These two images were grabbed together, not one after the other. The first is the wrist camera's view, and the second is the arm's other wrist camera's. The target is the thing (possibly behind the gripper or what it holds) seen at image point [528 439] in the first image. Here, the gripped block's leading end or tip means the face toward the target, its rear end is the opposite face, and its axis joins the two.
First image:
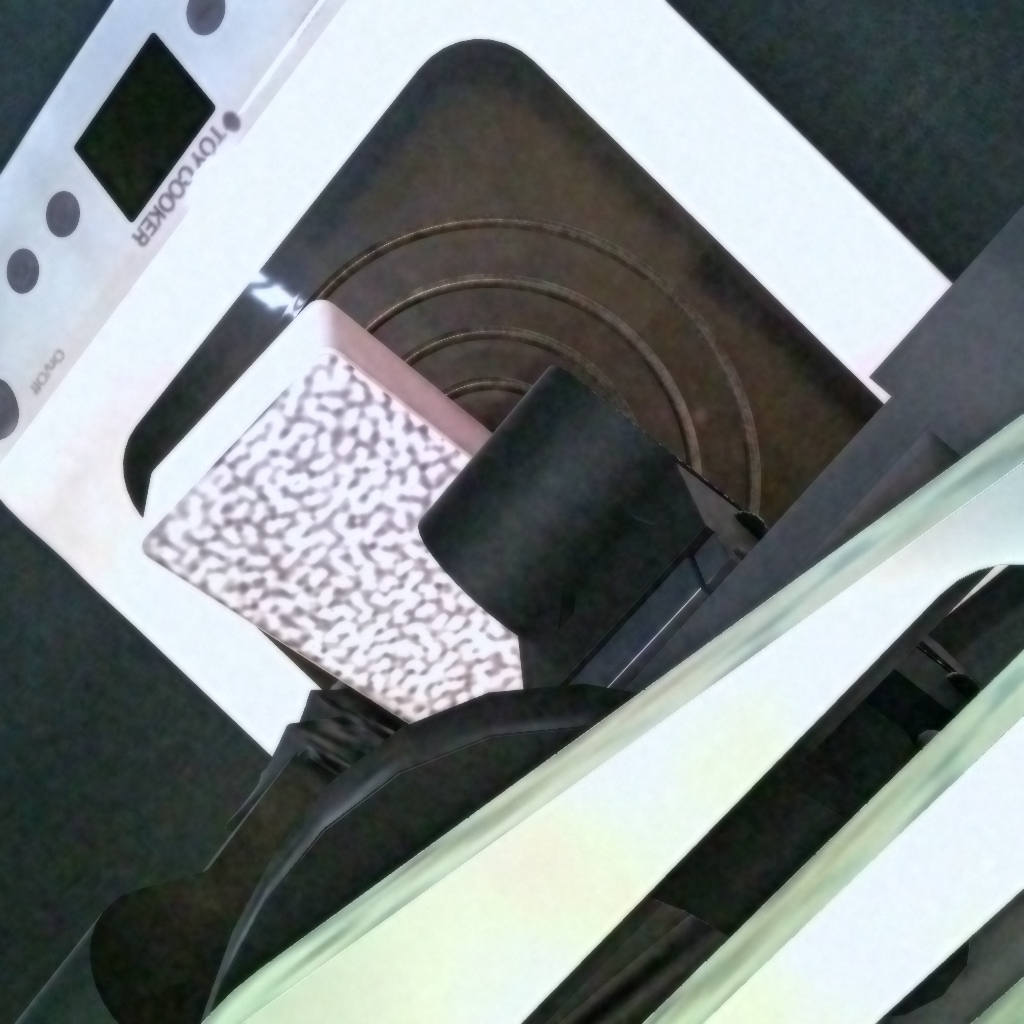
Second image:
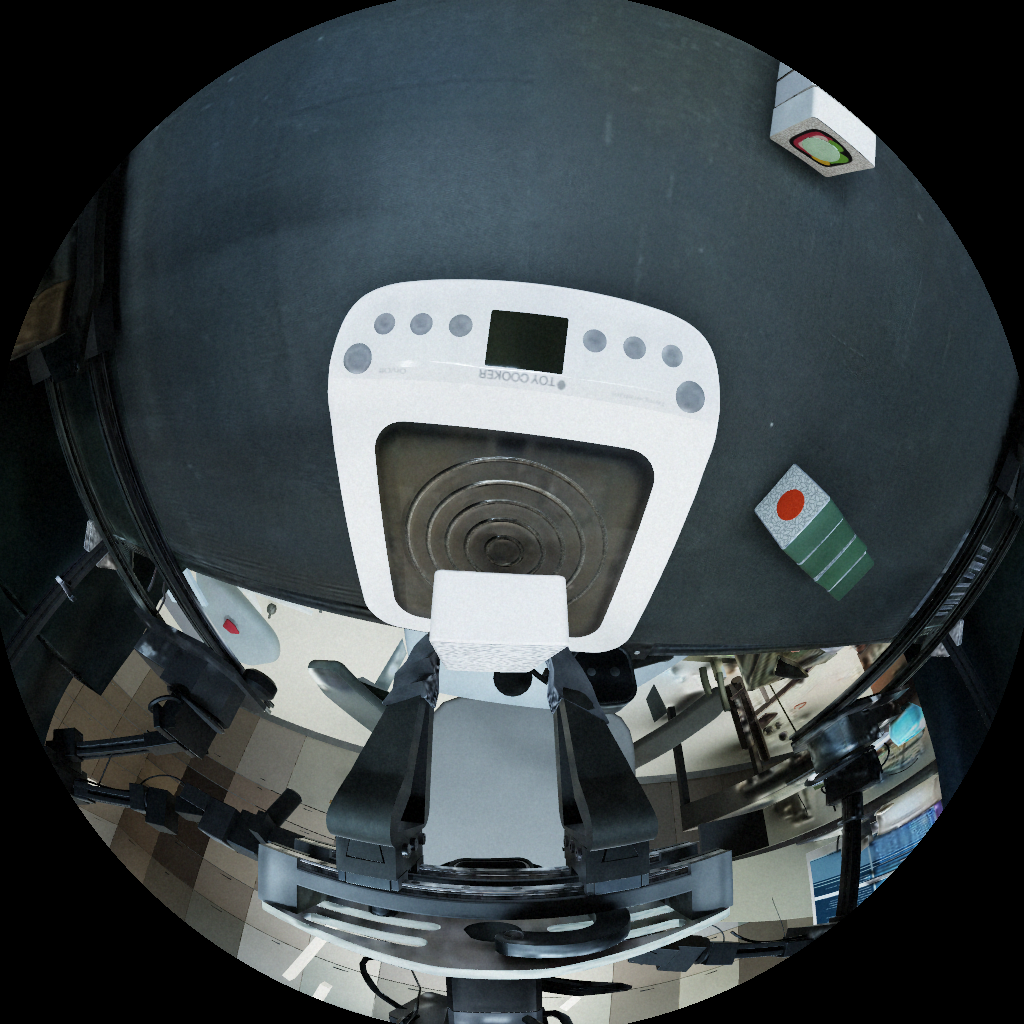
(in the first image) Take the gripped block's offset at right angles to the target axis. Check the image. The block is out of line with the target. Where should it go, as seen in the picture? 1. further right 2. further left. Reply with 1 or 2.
1

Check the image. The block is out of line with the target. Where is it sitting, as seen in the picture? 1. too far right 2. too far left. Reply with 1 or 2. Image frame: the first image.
2

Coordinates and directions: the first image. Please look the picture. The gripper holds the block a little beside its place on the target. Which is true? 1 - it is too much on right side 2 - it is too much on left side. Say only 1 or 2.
2

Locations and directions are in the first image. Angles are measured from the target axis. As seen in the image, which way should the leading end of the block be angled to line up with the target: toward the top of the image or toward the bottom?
bottom

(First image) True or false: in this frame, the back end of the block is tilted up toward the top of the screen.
False

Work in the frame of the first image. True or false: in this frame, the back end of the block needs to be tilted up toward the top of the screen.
True

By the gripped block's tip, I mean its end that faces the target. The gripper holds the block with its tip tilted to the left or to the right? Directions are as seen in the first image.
The tip is tilted to the left.

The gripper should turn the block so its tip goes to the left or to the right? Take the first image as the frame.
So the tip goes to the right.

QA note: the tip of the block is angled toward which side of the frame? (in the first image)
Left

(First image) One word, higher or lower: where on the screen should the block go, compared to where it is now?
higher

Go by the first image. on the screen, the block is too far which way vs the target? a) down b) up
a

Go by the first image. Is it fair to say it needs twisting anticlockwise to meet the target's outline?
Yes

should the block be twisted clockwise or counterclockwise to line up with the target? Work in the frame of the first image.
counterclockwise

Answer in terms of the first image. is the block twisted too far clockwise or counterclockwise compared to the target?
clockwise
